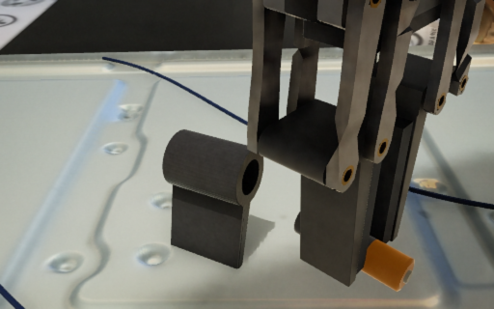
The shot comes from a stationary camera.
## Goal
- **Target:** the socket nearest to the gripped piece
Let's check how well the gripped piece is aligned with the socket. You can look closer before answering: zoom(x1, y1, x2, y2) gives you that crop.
zoom(210, 60, 450, 300)
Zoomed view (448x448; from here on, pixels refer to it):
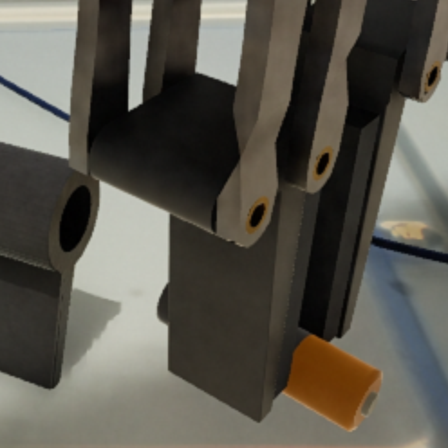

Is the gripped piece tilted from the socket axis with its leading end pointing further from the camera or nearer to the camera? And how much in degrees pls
Further, 8.5°

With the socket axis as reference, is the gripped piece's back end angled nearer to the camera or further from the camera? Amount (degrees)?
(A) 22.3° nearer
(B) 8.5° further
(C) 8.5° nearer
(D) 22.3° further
C

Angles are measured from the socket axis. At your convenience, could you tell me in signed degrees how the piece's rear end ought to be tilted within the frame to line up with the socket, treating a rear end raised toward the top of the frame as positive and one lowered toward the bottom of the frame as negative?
+11.1°

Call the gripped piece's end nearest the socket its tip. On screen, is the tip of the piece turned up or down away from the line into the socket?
up

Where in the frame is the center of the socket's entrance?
[75, 218]

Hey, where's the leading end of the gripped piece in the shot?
[171, 293]

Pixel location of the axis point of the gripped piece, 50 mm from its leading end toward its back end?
[371, 404]

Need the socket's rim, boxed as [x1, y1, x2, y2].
[58, 185, 91, 252]

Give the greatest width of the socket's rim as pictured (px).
69 px

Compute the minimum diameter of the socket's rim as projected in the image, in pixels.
27 px

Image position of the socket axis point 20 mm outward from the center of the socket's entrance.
[151, 240]

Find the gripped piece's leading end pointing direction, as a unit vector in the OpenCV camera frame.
[-0.75, -0.39, 0.54]

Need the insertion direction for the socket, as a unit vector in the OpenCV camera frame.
[-0.88, -0.23, 0.41]

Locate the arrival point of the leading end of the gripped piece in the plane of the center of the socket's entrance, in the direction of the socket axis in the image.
[65, 260]

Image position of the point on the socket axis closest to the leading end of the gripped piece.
[182, 249]
